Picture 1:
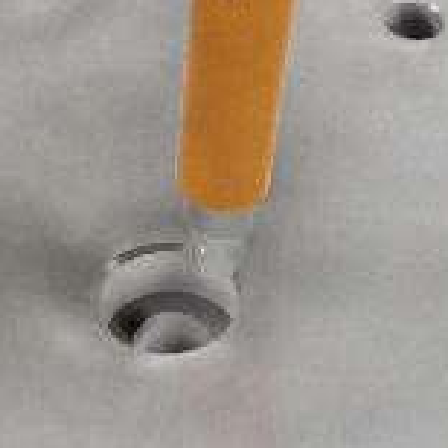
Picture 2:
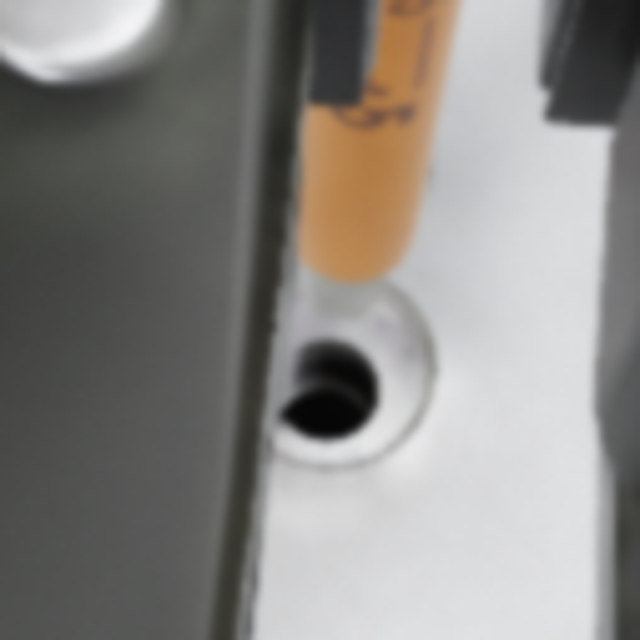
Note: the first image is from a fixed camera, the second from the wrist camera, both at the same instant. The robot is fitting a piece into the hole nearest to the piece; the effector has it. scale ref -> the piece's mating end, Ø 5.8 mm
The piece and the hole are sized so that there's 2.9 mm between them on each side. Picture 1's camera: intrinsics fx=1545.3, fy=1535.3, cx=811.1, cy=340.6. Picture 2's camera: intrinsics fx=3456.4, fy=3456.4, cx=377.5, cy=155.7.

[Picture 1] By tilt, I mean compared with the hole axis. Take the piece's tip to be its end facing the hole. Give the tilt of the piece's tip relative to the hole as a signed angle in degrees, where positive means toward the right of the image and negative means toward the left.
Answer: -5°

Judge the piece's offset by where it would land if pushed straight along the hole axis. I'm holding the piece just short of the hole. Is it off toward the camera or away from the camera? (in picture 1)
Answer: It's off away from the camera.

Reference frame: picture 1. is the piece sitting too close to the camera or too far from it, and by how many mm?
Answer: too far from the camera, 2.4 mm

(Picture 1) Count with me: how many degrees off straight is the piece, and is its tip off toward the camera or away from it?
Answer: 2 degrees, toward the camera.

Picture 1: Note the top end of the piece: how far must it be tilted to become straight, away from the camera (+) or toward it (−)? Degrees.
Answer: -2°

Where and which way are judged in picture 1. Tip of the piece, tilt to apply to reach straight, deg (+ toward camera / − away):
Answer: -2°

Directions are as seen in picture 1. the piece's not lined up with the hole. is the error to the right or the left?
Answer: to the right

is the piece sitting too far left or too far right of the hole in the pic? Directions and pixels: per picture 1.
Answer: too far right
